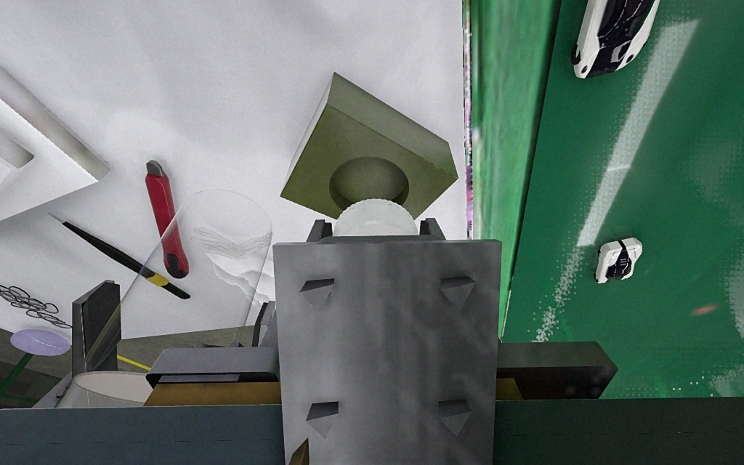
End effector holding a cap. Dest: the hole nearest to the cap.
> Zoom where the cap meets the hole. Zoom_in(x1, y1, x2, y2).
zoom_in(300, 100, 490, 290)
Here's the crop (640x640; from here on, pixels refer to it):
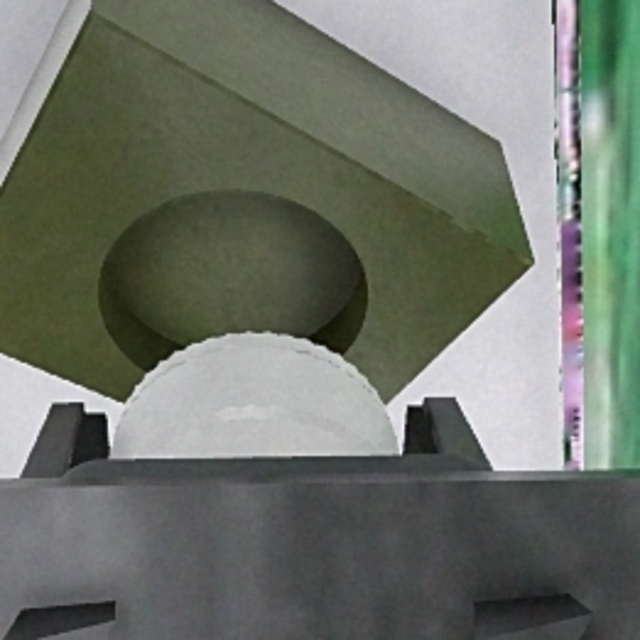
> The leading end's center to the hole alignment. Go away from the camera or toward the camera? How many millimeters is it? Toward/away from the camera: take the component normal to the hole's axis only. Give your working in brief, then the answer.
Leading end at [253, 454], hole at [233, 304]
Gap along the axis ≈ 30.6 mm
Pushed straight in, it lands at [254, 307]
Its miss has a component of 3.3 px away from the camera
Scale that way ≈ 4.86 px/mm
Offset = 3.3 / 4.86 = 0.7 mm
=> Toward, 0.7 mm
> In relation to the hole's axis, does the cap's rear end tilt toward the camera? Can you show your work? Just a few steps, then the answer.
Leading end at [253, 454]
10 mm back along its center line: [255, 499]
If it were straight, that would be at [253, 512]
The difference has a component of 11.5 px toward the camera
At about 4.74 px/mm, that's 11.5 / 4.74 = 2.4 mm
Its rear end leans asin(2.4 / 10) = 14° that way, so its leading end points away from the camera
=> Yes
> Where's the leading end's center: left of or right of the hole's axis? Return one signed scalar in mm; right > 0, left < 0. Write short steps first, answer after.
Leading end at [253, 454], hole at [233, 304]
Gap along the axis ≈ 30.6 mm
Pushed straight in, it lands at [254, 307]
Its miss has a component of 21.8 px right
Scale that way ≈ 6.35 px/mm
Offset = 21.8 / 6.35 = 3.4 mm
=> 3.4
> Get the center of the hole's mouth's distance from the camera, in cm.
15.9 cm
